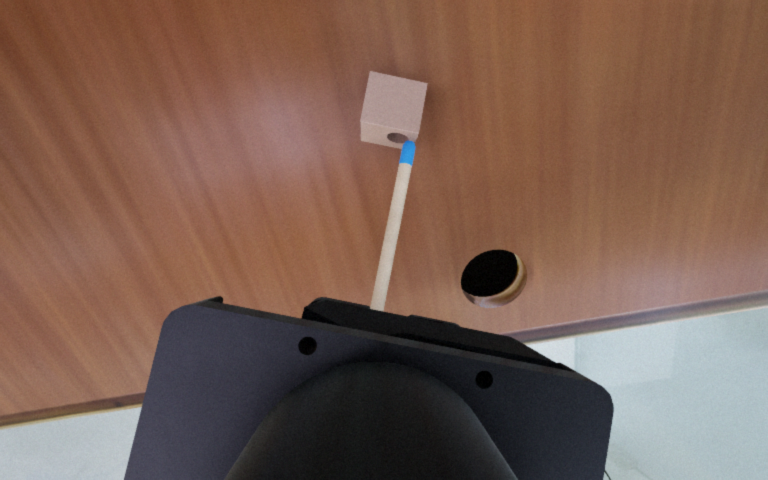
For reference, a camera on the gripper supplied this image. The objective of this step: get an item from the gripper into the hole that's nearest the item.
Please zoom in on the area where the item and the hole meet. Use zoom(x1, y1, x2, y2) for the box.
zoom(350, 110, 450, 210)
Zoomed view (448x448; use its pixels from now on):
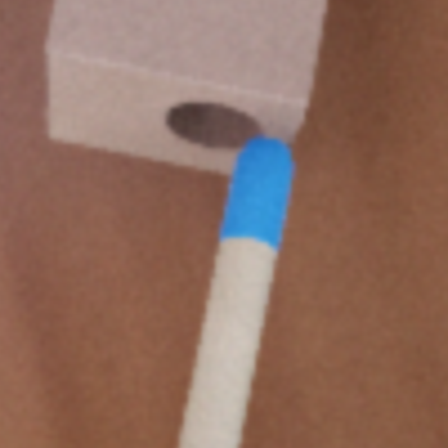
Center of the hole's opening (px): (214,126)
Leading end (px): (268,147)
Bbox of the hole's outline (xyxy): [165, 101, 262, 149]
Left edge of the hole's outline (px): (164,117)
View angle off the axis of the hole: 65°
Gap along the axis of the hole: 1 mm
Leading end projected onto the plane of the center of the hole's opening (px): (269,137)
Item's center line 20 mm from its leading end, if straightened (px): (243,289)
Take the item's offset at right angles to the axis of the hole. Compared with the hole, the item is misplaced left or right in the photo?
Right
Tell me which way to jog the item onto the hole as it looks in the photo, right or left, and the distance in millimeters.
Left, 8 millimeters
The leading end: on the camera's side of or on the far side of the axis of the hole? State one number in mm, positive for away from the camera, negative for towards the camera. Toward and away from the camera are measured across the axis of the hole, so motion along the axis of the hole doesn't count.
0
